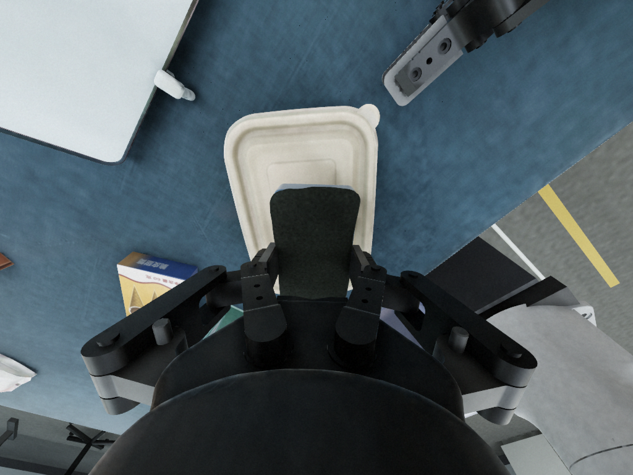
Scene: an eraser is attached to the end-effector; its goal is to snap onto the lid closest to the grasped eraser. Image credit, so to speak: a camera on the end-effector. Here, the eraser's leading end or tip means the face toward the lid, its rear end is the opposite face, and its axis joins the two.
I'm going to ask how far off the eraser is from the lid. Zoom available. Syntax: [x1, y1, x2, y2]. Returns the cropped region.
[220, 110, 450, 340]
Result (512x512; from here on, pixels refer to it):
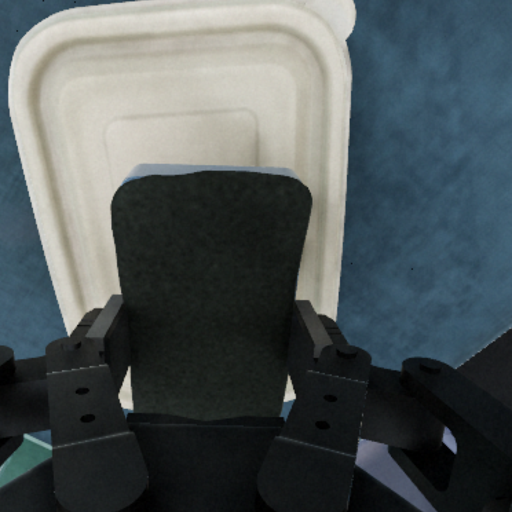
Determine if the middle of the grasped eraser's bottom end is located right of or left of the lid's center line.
right
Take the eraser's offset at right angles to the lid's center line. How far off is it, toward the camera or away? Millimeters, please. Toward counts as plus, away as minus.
-5 mm
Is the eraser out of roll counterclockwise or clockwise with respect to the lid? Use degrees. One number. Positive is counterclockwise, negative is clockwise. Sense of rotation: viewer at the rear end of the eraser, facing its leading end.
-5
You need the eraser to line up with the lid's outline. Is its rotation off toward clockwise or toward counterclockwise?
It's off toward clockwise.
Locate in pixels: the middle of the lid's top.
[191, 258]
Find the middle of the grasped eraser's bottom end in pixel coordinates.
[210, 309]
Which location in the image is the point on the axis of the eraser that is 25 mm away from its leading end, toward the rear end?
[209, 352]
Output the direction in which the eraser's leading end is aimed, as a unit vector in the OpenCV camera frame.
[0.00, -0.50, 0.87]
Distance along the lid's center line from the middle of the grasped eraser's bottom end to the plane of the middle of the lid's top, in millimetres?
31 mm
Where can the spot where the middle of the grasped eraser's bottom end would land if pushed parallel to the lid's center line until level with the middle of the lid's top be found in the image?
[212, 271]
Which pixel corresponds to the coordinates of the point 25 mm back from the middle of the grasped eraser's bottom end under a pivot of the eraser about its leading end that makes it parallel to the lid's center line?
[208, 352]
